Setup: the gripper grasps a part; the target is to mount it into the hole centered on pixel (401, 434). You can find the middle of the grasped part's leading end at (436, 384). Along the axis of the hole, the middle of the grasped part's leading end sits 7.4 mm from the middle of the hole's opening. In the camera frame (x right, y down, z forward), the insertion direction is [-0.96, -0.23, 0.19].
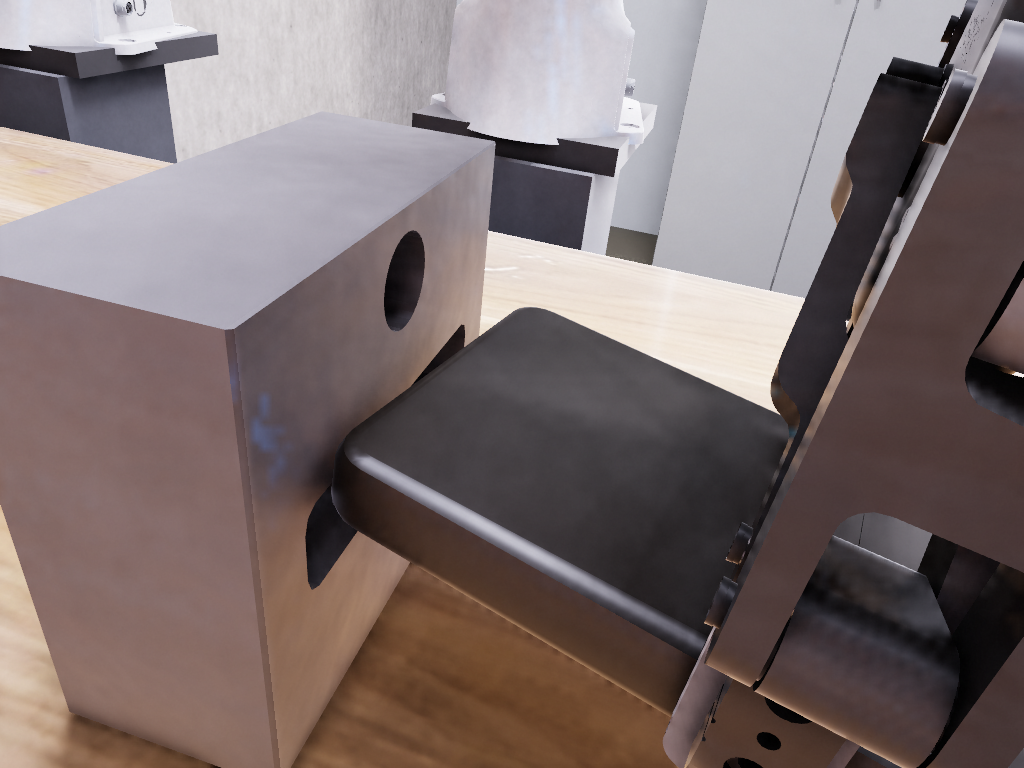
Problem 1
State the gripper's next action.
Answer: Tilt the part's back end 12.7 deg up in the image and 5.0 deg away from the camera, pivoting on its leading end. Shift the part 13.2 mm down in the image and 7.1 mm away from the camera. Then push it straight in.

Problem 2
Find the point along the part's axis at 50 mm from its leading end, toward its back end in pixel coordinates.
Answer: (635, 486)

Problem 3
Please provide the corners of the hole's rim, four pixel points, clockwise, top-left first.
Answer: (466, 318), (461, 383), (309, 600), (303, 516)

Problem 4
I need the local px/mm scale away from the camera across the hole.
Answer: 1.3

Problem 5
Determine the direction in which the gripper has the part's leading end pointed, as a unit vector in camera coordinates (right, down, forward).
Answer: [-0.86, -0.42, 0.28]

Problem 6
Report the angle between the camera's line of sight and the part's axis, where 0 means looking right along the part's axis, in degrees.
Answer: 68.5 deg

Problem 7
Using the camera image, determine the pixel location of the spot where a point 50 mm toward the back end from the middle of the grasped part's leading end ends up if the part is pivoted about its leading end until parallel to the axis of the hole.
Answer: (653, 437)

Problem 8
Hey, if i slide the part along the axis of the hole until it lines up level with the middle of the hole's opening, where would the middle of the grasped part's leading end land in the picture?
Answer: (406, 377)

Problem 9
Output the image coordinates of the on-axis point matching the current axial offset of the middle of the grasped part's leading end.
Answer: (430, 441)

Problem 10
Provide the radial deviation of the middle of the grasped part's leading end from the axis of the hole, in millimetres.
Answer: 15.0 mm
